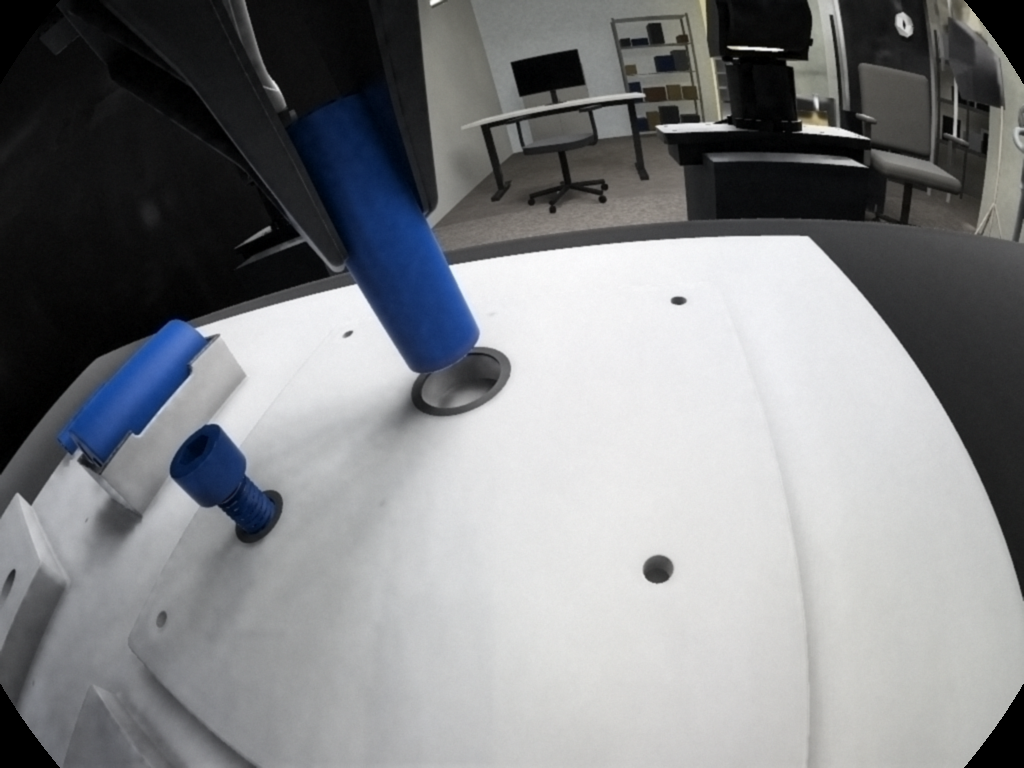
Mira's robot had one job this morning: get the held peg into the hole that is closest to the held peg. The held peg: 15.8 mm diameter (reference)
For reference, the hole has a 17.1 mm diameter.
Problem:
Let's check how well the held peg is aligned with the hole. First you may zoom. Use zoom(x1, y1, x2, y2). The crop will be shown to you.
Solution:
zoom(240, 0, 710, 470)
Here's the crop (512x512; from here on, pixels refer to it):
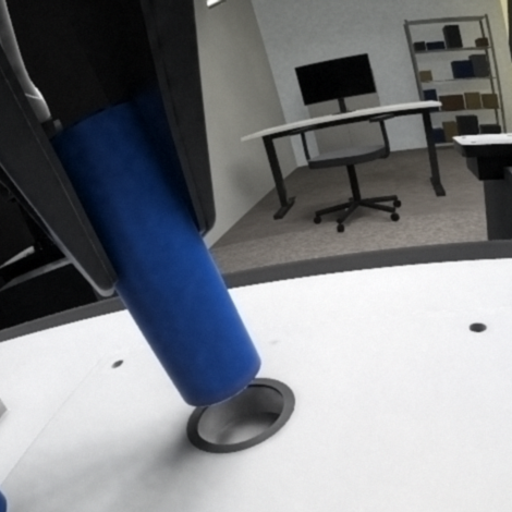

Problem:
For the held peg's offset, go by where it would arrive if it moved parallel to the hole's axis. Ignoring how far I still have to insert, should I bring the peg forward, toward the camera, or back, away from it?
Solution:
I should bring it forward.

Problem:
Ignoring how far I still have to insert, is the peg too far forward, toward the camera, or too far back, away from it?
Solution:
It's too far back.
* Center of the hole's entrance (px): (239, 412)
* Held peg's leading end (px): (222, 378)
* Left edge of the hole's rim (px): (196, 430)
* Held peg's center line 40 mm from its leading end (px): (112, 175)
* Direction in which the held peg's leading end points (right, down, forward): [0.34, 0.72, 0.61]
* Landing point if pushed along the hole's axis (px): (233, 407)
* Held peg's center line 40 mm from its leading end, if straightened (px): (138, 163)
